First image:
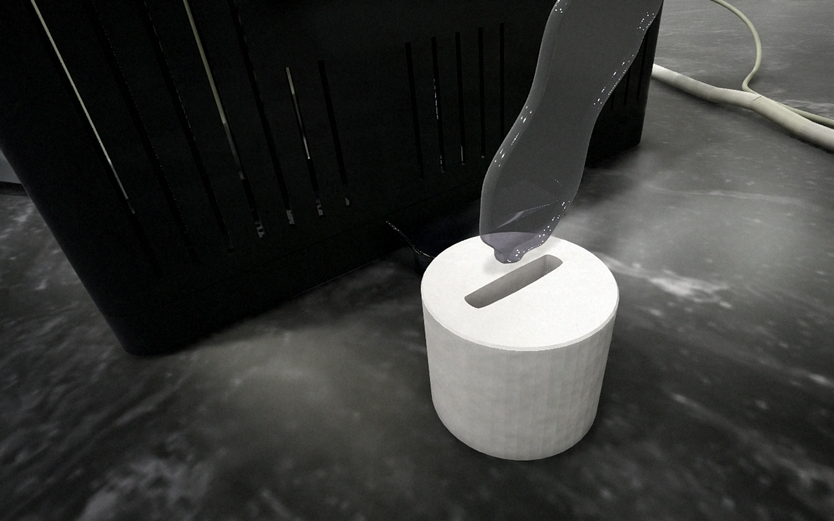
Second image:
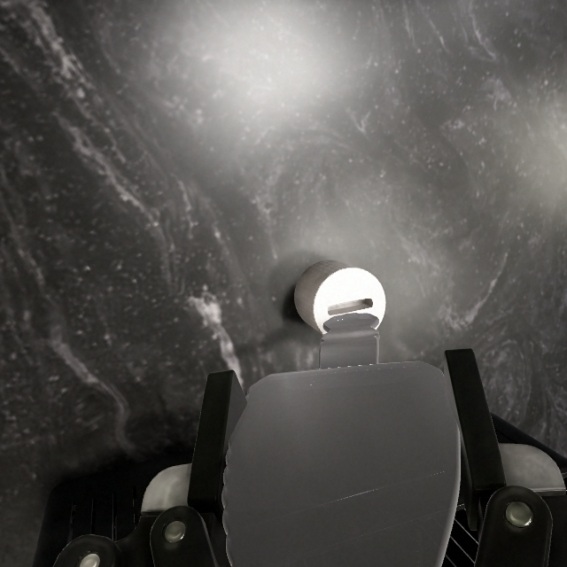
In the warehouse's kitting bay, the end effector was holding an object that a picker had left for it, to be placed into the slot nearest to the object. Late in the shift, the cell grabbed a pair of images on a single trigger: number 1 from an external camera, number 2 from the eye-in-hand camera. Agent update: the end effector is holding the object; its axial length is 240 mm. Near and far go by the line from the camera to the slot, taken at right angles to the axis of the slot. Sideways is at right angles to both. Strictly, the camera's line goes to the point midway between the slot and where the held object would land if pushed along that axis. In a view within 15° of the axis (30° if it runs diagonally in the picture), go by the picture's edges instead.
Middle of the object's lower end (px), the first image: (505, 262)
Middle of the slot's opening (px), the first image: (516, 280)
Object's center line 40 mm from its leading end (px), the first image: (584, 77)
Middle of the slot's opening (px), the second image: (350, 306)
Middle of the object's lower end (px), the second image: (351, 315)
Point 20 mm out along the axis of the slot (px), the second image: (365, 314)
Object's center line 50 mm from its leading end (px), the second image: (349, 335)
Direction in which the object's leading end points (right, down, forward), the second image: [0.13, -0.12, 0.98]
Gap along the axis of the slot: 0.21 cm
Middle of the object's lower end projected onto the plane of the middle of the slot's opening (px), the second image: (349, 314)
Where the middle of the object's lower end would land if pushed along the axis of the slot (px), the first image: (505, 270)
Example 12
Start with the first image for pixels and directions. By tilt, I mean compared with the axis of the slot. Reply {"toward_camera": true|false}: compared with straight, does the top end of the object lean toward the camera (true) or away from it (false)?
{"toward_camera": false}
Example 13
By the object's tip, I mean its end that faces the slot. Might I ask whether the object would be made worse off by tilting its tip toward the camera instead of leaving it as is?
Yes
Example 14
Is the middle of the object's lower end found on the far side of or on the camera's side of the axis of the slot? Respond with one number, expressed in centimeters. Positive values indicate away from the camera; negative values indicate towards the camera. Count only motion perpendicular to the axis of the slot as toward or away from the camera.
0.36
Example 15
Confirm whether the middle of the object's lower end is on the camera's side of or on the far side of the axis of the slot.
Far side
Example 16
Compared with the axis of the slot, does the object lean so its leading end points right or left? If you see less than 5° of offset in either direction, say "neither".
Left
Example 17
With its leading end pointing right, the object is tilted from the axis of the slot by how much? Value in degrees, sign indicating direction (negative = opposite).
-20
